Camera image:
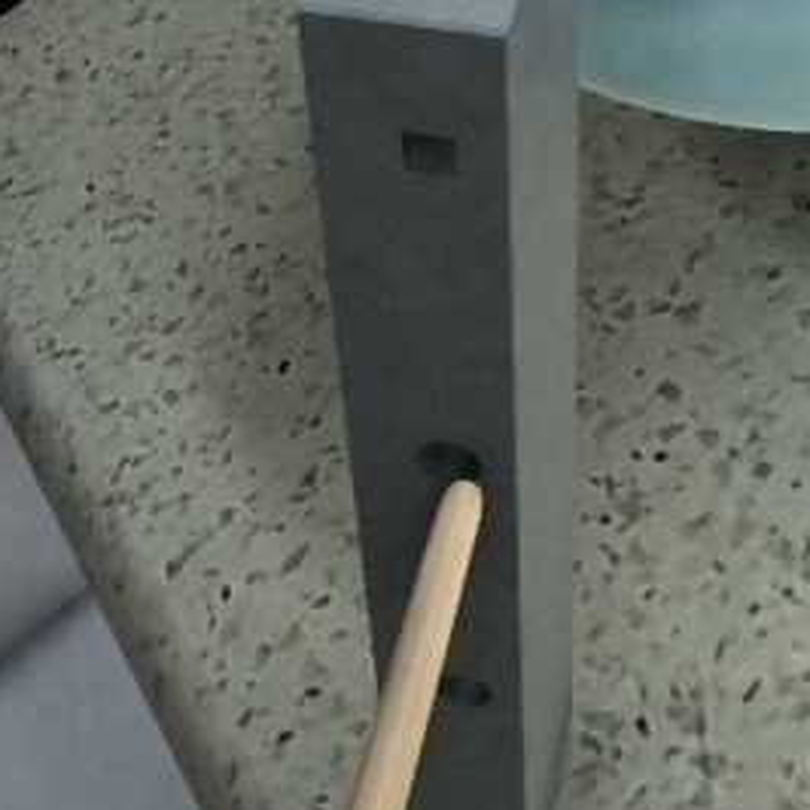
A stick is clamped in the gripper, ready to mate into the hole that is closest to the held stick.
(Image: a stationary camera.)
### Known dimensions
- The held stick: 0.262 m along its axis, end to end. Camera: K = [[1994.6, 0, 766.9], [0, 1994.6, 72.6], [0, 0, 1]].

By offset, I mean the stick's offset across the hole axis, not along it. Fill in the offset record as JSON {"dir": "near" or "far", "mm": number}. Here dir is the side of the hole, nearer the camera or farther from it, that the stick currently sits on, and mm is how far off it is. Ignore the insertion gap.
{"dir": "near", "mm": 4.7}
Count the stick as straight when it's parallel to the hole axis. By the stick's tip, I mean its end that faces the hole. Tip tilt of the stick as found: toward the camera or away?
As found, the tip is tilted 24° toward the camera.
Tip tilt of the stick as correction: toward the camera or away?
As correction, the tip should be tilted 24° away from the camera.
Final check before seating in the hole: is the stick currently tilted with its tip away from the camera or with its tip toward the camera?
It is tilted with its tip 24° toward the camera.
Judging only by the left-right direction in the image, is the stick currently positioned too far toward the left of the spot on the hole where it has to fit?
No
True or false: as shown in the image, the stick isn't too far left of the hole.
True
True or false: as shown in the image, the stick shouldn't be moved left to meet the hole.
False
